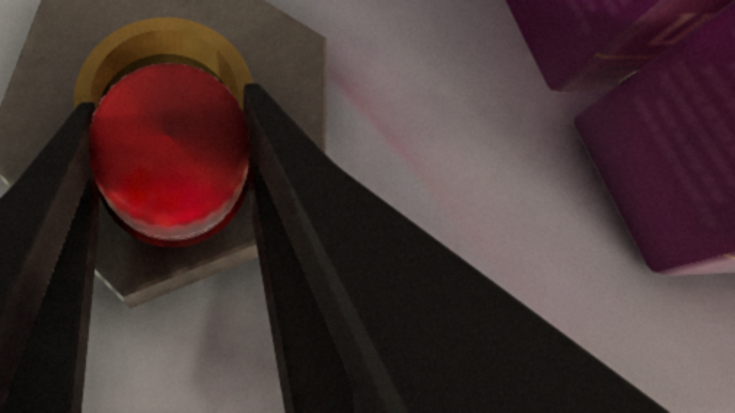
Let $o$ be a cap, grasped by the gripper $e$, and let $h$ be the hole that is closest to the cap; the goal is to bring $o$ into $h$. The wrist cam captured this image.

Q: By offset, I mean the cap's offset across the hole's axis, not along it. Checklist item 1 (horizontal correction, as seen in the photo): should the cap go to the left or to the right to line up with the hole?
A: Left
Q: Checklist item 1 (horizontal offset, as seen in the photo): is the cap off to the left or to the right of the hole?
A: Right
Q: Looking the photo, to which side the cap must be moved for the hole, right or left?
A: Left
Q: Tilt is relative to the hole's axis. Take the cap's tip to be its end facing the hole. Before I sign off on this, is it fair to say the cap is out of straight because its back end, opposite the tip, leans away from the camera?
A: No
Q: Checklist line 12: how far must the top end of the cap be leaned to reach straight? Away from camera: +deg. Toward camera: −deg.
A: 7°
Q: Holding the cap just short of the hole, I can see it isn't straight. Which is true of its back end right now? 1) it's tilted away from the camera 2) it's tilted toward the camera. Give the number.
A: 2
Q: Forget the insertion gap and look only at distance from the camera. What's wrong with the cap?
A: Too close to the camera.
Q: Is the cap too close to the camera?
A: Yes.
